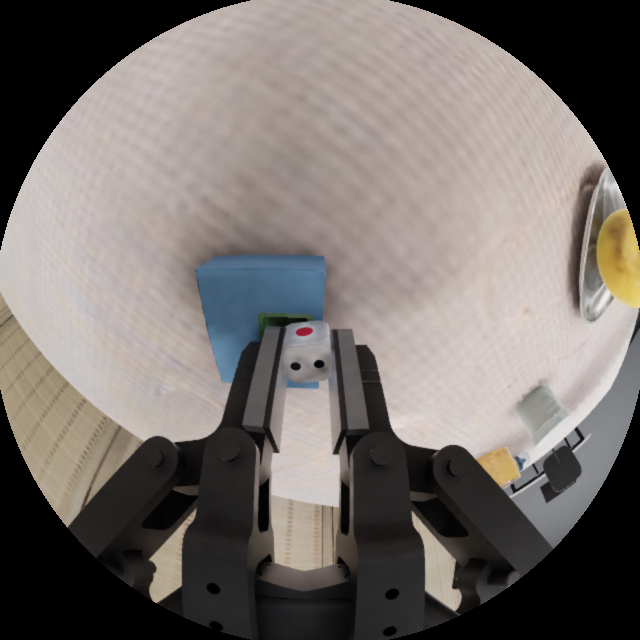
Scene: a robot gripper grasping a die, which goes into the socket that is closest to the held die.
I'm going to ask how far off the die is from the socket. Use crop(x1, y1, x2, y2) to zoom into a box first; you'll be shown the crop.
crop(240, 290, 390, 440)
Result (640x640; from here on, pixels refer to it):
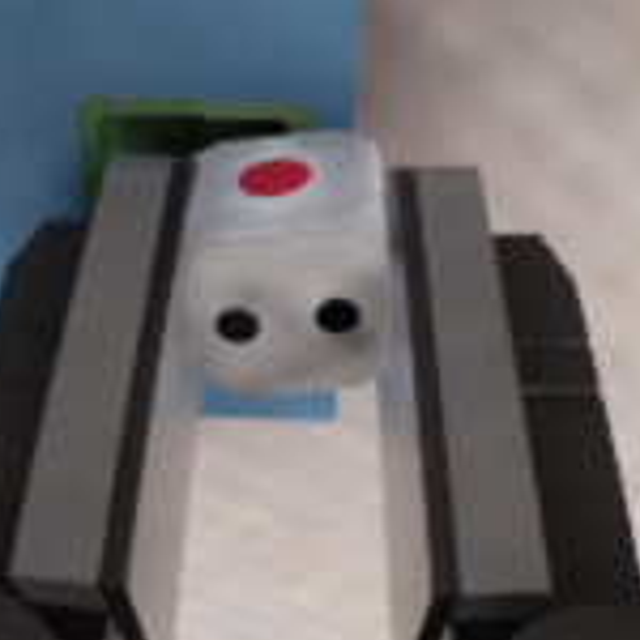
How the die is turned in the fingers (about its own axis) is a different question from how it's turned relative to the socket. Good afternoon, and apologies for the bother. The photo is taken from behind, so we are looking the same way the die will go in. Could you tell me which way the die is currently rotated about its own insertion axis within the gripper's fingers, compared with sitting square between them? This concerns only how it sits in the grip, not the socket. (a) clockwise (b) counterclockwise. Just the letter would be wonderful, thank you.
b
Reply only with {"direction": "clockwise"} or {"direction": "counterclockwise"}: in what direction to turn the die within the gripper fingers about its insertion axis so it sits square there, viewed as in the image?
{"direction": "clockwise"}
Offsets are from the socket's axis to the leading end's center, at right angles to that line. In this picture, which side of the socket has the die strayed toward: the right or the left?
It has strayed toward the right.
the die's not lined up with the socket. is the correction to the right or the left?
to the left
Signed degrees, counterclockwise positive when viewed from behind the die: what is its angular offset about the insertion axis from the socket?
+9.0
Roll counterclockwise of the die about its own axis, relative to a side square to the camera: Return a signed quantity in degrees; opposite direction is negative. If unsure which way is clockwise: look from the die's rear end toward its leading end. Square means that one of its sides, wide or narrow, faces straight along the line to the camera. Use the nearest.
9.1
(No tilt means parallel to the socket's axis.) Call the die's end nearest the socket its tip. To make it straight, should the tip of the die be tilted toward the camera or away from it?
The tip should be tilted 2.9° toward the camera.
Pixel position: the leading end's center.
[290, 212]
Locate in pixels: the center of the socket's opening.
[195, 199]
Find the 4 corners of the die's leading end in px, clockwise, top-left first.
[182, 142], [373, 120], [389, 275], [216, 293]
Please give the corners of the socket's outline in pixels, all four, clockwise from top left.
[94, 113], [291, 120], [288, 276], [111, 268]
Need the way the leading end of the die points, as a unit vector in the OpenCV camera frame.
[-0.03, -0.46, 0.89]
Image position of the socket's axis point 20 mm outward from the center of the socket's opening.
[165, 353]
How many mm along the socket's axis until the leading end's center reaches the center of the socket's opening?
1.6 mm
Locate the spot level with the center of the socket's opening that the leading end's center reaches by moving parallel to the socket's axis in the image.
[290, 202]
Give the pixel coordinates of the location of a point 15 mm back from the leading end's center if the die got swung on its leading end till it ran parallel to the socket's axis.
[283, 326]
